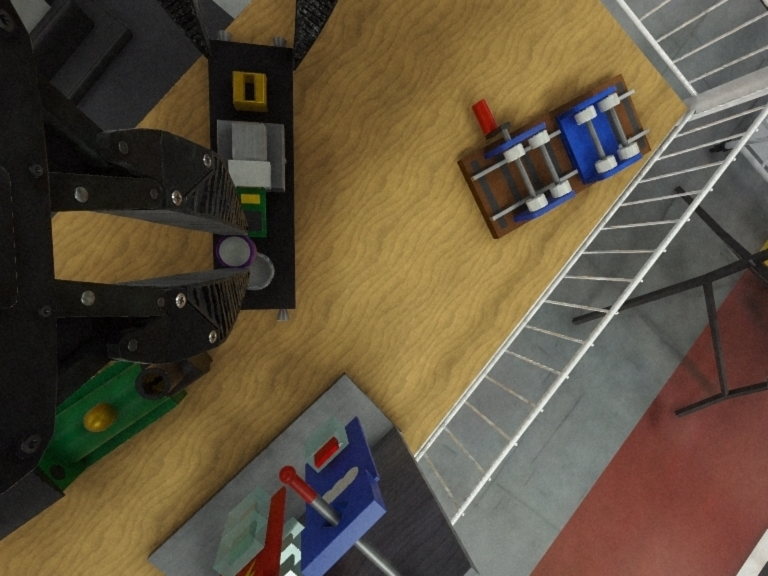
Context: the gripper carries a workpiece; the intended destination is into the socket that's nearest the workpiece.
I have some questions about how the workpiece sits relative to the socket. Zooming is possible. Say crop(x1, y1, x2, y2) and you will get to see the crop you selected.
crop(190, 200, 300, 310)
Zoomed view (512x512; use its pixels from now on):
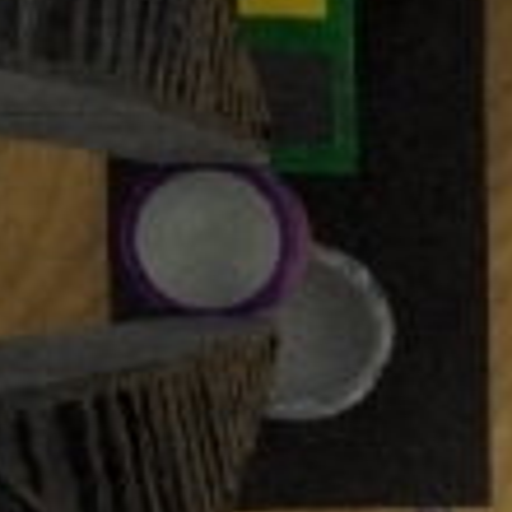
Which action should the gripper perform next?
Tilt the workpiece's tail end 2.3° to the right, pivoting on its leading end. Shift the workpiece 4 mm to the right and 11 mm toward the bottom of the picture. Then push it straight in.
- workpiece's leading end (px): [227, 240]
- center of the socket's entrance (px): [297, 331]
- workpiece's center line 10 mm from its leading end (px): [208, 239]
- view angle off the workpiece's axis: 10.9°
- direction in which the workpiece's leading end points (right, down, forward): [-0.16, -0.08, 0.98]
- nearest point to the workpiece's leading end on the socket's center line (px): [263, 340]
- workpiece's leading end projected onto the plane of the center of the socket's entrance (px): [265, 244]
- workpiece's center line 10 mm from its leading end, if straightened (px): [212, 239]
